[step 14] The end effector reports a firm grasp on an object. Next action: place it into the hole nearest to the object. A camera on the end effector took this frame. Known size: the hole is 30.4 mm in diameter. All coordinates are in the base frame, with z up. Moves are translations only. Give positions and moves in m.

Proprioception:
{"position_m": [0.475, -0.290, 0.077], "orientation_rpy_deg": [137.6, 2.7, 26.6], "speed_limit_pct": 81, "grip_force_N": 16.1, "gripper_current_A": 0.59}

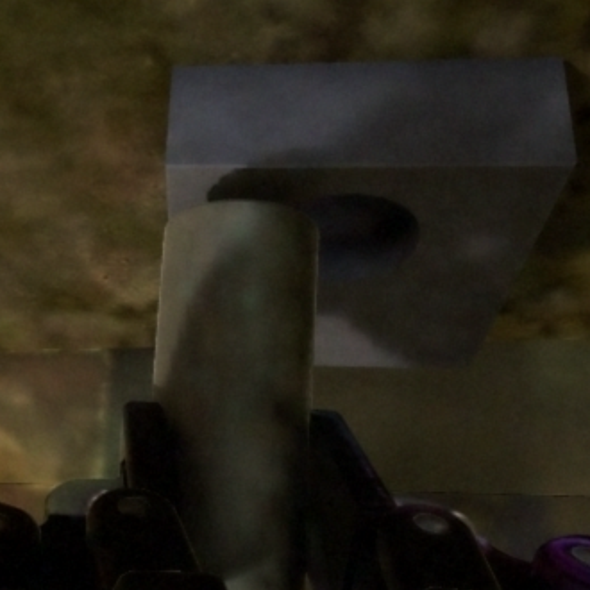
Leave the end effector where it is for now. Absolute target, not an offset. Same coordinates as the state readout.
[0.475, -0.290, 0.077]
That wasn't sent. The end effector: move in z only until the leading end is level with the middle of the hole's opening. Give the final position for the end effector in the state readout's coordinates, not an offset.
[0.475, -0.290, 0.065]
